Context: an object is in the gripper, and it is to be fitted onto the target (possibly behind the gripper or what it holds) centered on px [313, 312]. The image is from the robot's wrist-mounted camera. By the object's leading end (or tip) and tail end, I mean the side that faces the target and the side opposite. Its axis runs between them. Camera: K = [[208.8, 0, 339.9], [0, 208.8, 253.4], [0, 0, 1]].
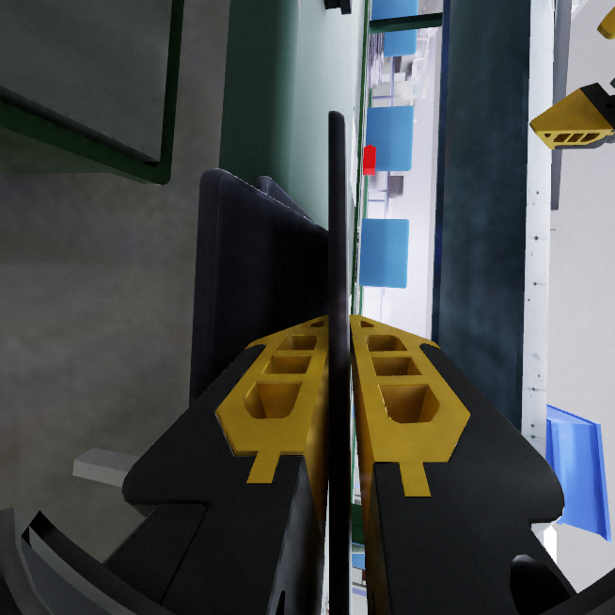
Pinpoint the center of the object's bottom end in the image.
x=337, y=299
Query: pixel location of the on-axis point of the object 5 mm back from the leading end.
x=343, y=299
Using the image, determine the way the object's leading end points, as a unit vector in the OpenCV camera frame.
[-1.00, 0.01, 0.01]
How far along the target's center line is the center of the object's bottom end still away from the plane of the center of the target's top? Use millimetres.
20 mm
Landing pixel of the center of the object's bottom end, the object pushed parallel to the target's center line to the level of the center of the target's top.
x=314, y=297
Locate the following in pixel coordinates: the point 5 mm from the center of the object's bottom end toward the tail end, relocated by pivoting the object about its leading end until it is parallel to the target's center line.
x=343, y=300
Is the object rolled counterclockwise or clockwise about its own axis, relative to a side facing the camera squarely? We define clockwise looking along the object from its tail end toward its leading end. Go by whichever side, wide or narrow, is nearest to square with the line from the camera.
Counterclockwise
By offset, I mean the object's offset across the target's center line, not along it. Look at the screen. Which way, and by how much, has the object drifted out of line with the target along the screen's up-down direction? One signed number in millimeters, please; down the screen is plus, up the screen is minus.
-12 mm
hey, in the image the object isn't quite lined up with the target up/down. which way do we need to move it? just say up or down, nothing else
down
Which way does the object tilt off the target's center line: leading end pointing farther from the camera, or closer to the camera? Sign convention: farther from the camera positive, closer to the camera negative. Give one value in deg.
-6.6
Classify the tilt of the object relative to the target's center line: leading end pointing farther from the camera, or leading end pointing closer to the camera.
Closer
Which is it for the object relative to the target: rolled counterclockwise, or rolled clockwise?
Clockwise
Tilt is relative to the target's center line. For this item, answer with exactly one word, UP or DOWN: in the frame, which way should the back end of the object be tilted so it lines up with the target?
DOWN
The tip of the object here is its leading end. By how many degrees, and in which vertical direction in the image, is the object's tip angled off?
4.9° down
